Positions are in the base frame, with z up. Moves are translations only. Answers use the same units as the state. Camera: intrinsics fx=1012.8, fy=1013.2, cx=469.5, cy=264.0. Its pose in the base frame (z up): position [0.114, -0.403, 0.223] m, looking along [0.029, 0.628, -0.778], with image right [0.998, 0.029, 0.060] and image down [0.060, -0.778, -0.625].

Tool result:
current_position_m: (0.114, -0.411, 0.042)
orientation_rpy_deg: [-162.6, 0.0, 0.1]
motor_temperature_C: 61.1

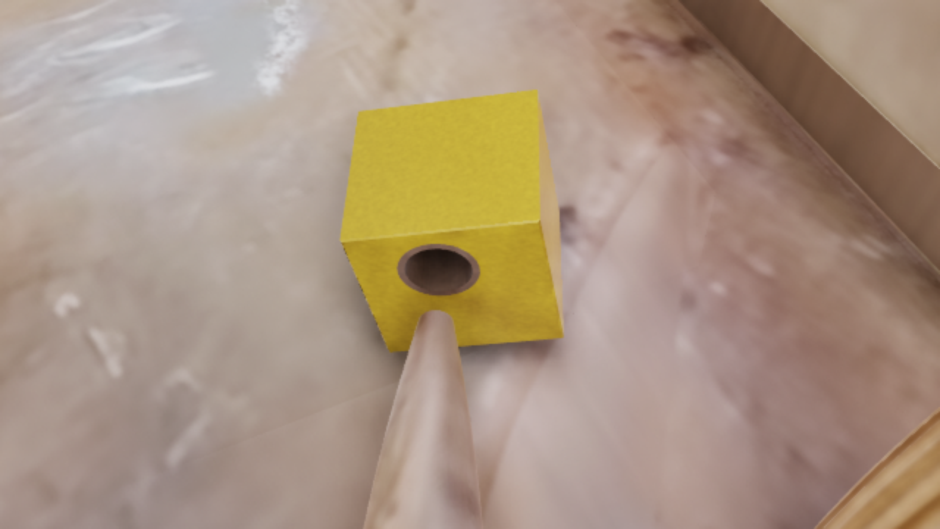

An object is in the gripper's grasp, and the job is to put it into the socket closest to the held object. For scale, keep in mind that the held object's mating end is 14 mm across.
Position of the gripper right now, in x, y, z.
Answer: (0.114, -0.411, 0.042)

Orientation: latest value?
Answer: [-162.6, 0.0, 0.1]

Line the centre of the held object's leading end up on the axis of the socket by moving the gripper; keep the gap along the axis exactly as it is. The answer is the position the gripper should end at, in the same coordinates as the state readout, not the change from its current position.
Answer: (0.114, -0.411, 0.052)
